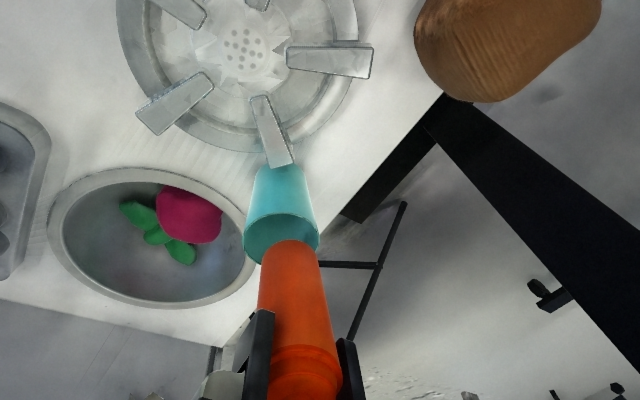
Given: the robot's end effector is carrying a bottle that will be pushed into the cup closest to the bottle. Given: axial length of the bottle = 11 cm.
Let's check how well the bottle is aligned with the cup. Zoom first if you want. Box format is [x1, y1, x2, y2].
[80, 70, 410, 400]
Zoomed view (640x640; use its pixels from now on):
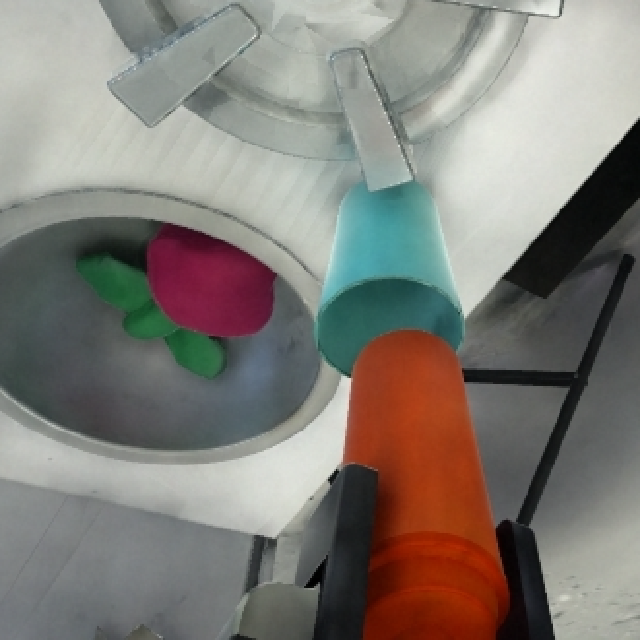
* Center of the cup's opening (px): (390, 334)
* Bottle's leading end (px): (407, 375)
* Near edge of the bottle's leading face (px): (405, 326)
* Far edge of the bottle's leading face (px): (408, 420)
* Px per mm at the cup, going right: 3.2
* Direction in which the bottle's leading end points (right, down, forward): [-0.11, -0.35, 0.93]
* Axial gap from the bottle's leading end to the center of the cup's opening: 9.5 mm
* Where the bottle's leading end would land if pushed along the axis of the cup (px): (406, 353)
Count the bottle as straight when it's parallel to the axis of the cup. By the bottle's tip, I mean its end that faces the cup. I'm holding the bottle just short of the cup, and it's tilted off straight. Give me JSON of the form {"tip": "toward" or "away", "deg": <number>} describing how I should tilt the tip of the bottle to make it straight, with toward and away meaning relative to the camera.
{"tip": "toward", "deg": 16.3}
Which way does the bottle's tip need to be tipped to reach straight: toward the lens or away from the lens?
Toward the lens, by 16.3°.
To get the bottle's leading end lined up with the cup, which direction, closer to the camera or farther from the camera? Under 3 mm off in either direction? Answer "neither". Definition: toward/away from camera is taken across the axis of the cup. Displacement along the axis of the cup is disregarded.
Closer
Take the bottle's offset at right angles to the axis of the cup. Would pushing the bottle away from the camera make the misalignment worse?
Yes
